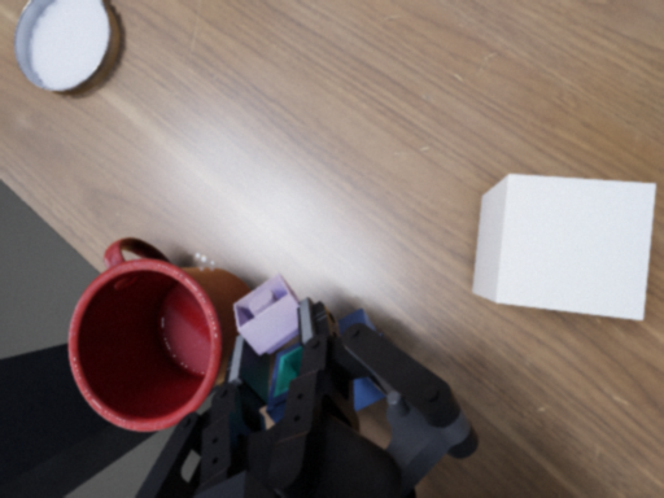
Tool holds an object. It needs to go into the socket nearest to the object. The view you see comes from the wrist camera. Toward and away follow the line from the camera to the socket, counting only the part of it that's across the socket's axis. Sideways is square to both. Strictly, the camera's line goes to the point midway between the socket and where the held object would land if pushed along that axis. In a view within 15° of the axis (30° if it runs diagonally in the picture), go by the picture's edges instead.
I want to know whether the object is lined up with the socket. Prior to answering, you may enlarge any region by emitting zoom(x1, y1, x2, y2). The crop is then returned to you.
zoom(210, 300, 370, 460)
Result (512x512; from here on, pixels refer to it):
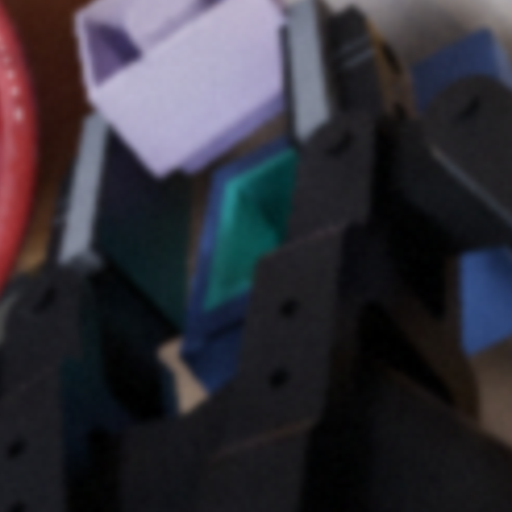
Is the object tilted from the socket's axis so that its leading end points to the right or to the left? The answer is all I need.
Right
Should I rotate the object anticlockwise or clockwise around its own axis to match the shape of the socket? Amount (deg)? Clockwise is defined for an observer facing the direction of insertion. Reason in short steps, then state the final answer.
Across its leading end, its midline runs from [174, 140] to [300, 51]
Matched to the socket, that would run from [174, 130] to [303, 60]
So it's rolled about 14° anticlockwise
Final answer: 14° clockwise
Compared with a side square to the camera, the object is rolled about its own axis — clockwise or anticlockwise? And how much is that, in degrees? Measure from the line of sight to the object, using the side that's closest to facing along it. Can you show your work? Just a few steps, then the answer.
Across its leading end, its midline runs from [174, 140] to [300, 51]
Square to the camera, that would run from [177, 145] to [297, 47]
So it's rolled about 8° clockwise
Final answer: 8° clockwise
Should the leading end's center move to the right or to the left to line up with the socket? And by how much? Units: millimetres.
0.3 mm left
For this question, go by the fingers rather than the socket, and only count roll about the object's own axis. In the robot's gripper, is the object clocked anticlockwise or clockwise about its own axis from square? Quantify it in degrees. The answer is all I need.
13° anticlockwise
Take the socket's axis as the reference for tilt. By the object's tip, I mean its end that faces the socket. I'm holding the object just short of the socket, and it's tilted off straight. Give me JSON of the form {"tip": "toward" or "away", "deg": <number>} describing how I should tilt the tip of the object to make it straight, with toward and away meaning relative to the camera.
{"tip": "toward", "deg": 7}
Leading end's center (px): [238, 95]
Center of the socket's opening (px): [306, 194]
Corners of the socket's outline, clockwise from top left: [238, 184], [383, 107], [386, 206], [220, 292]
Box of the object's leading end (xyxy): [164, 20, 319, 181]
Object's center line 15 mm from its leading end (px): [190, 35]
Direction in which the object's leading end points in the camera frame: [0.50, 0.77, 0.40]
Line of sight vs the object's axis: 61°
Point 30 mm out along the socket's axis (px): [215, 67]
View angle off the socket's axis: 63°
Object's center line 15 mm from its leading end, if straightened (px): [191, 29]
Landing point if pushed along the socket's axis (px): [308, 193]
